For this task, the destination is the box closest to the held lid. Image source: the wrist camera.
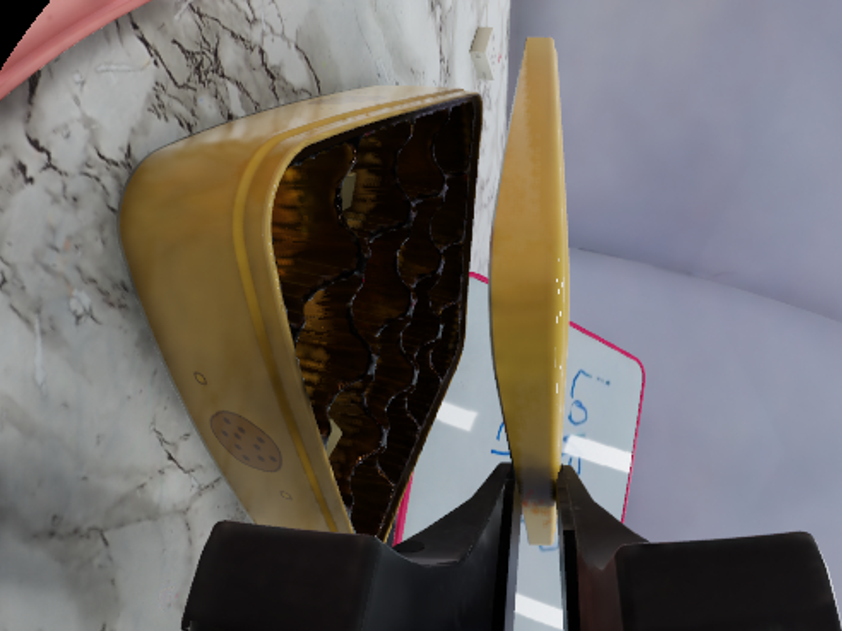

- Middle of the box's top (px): (419, 308)
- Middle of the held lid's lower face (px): (525, 293)
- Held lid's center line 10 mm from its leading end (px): (548, 293)
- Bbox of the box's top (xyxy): [255, 89, 486, 581]
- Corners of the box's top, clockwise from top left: (255, 158), (486, 89), (465, 350), (372, 581)
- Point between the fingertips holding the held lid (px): (536, 462)
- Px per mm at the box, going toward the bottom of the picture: 2.2
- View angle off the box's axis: 72 deg
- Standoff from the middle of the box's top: 45.8 mm
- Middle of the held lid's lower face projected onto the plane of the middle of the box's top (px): (426, 276)
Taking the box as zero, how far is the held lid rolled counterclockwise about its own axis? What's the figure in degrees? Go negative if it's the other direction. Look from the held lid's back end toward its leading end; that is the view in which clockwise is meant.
17
